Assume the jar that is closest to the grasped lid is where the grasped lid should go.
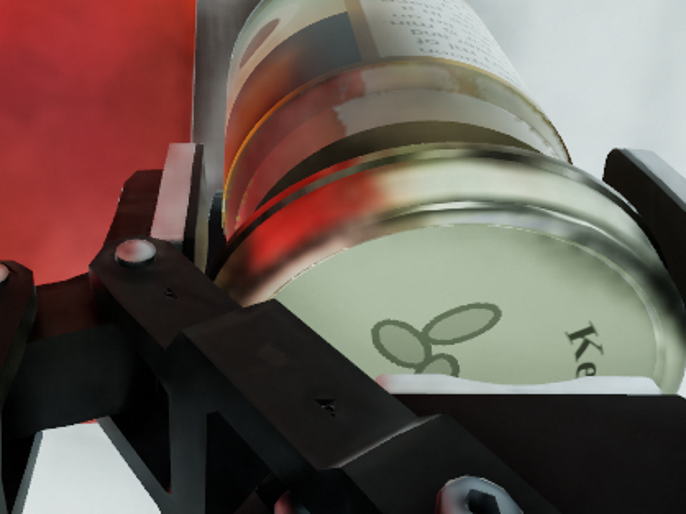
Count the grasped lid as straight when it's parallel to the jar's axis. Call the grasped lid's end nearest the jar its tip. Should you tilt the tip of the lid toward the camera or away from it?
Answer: away
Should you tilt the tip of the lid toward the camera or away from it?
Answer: away
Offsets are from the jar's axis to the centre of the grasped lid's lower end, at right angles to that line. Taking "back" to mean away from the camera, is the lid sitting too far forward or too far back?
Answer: too far forward
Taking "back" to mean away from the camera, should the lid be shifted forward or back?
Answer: back
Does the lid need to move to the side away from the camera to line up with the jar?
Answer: Yes
